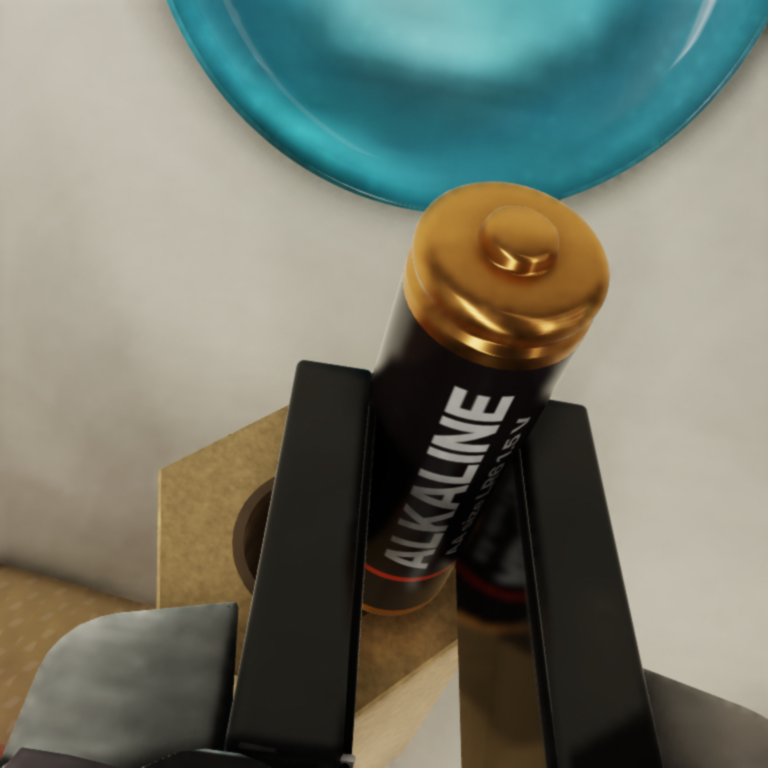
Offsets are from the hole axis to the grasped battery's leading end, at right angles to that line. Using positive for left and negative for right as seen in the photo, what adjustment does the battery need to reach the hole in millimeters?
+7.4 mm
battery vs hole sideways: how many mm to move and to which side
7.4 mm, left
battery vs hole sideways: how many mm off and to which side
7.4 mm, right
